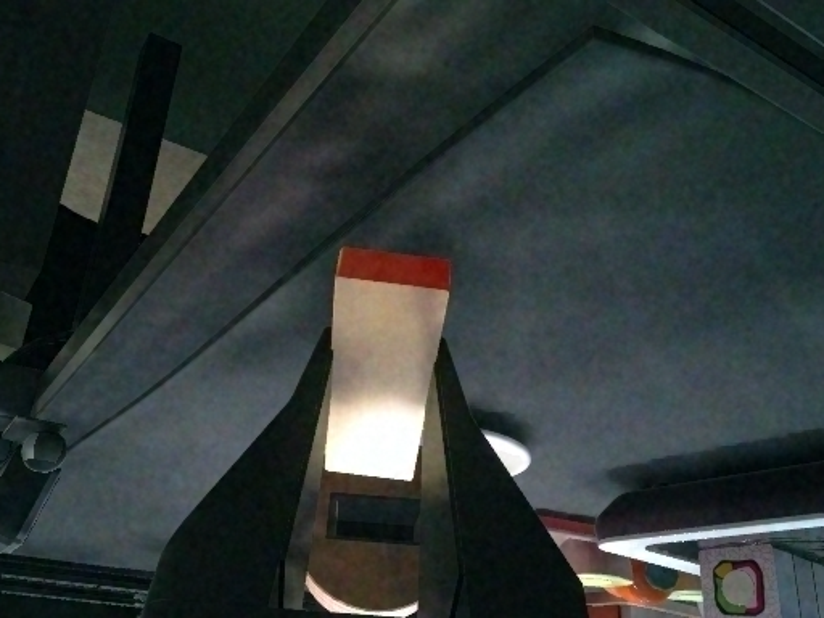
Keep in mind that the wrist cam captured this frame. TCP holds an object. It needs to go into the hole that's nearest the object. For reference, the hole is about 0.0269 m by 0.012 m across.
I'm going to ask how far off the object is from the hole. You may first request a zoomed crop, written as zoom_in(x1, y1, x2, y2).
zoom_in(160, 170, 590, 600)
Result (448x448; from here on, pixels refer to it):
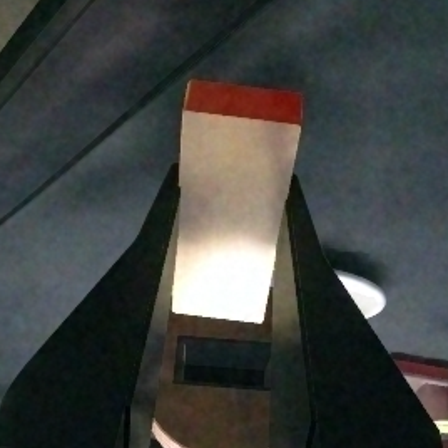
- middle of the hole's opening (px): (229, 363)
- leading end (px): (219, 303)
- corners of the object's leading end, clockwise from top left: (176, 283), (265, 293), (262, 323), (171, 312)
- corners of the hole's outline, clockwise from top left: (185, 339), (275, 346), (273, 387), (181, 380)
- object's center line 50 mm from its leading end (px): (234, 181)
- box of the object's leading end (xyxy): [171, 283, 265, 323]
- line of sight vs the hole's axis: 11°
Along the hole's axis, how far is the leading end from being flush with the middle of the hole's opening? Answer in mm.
Can't tell exactly from nearly end-on: probably 14 to 42 mm. A look from the side would help.
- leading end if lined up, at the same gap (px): (234, 342)
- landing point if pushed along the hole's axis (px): (215, 327)
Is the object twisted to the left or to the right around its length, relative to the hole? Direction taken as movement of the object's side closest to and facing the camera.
left
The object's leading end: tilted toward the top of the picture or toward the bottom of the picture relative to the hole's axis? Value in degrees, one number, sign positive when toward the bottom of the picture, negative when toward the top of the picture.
18
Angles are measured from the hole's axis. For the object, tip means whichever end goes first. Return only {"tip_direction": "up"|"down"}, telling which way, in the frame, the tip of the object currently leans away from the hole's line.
{"tip_direction": "down"}
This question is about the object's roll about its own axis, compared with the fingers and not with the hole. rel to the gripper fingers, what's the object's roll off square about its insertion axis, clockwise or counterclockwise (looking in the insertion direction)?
clockwise
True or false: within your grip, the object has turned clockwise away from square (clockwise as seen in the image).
True
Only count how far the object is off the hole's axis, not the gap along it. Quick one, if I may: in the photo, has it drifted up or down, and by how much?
Up, 10.5 mm
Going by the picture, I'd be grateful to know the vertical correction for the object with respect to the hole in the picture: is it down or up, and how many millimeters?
Down, 10.5 mm
